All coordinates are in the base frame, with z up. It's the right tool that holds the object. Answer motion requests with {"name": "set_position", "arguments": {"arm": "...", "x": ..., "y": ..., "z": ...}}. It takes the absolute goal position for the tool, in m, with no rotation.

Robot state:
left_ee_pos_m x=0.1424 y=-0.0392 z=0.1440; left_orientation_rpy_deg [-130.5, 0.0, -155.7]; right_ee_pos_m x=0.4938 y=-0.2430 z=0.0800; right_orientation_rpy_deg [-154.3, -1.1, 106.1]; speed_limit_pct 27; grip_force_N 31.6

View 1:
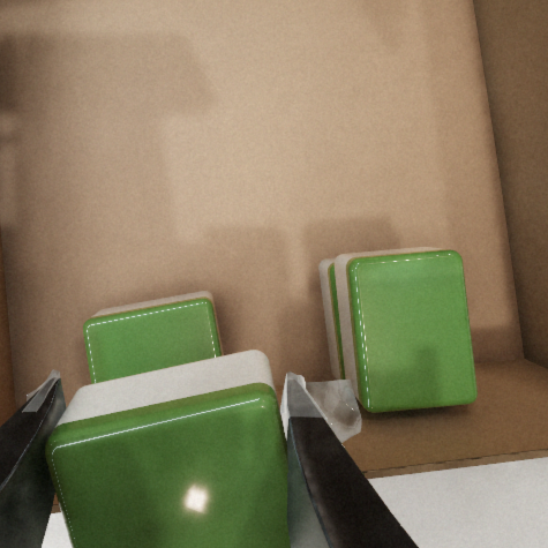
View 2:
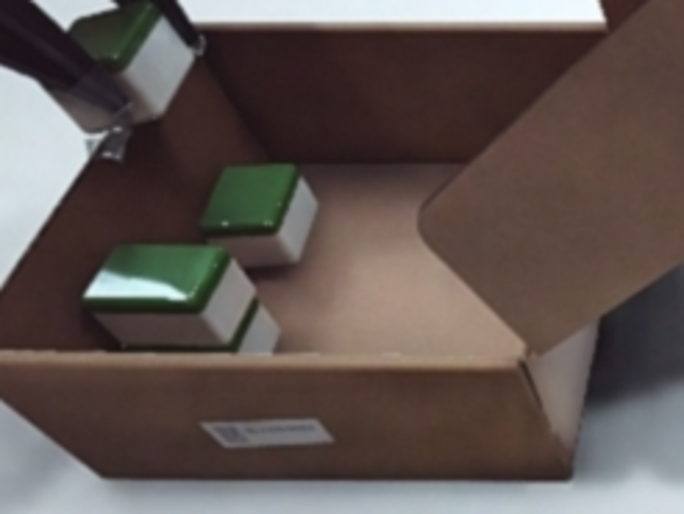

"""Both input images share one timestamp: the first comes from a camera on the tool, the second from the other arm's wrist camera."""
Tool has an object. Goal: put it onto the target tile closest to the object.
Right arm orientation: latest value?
[-154.3, -1.1, 106.1]
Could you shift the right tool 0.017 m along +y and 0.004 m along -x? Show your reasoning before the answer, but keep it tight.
Now at x=0.4938 y=-0.2430 z=0.0800
Move by x=-0.0040 y=0.0170 z=0.0000
x: 0.4938 - 0.0040 = 0.4898
y: -0.2430 + 0.0170 = -0.2260
z: 0.0800 + 0.0000 = 0.0800
Answer: {"name": "set_position", "arguments": {"arm": "right", "x": 0.4898, "y": -0.2260, "z": 0.0800}}
